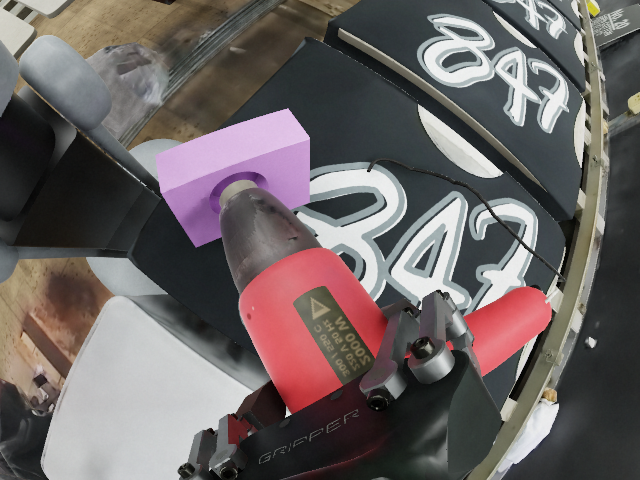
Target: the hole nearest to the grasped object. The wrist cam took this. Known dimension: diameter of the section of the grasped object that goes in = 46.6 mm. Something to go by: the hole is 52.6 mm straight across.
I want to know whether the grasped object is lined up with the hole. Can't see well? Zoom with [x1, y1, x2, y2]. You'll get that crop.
[40, 60, 410, 430]
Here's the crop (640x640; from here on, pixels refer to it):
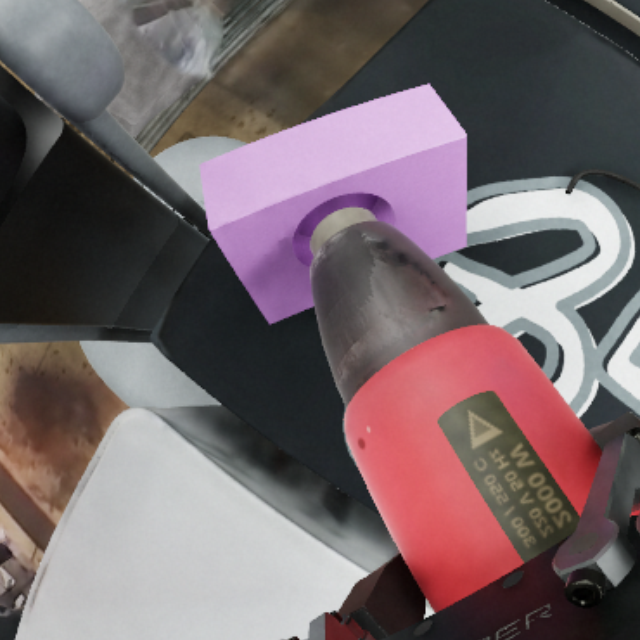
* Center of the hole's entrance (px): [344, 233]
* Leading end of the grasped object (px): [343, 234]
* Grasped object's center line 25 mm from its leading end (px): [365, 273]
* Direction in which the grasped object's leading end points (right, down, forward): [-0.52, -0.74, 0.43]
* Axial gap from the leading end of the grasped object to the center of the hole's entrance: 14.5 mm
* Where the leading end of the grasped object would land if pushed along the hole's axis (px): [334, 212]
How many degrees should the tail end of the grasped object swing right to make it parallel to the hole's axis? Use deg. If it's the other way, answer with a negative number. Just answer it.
-5
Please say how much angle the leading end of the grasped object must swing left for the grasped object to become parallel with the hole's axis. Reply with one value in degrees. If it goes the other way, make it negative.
-5
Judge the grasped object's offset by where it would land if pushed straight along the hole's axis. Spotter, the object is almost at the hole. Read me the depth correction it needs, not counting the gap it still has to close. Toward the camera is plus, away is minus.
-17.3 mm
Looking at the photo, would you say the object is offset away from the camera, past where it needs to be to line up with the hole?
No
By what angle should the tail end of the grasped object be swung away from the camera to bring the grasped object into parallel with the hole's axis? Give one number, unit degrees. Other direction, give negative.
1
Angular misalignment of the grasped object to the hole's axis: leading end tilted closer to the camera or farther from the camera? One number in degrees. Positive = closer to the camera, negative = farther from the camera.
-1
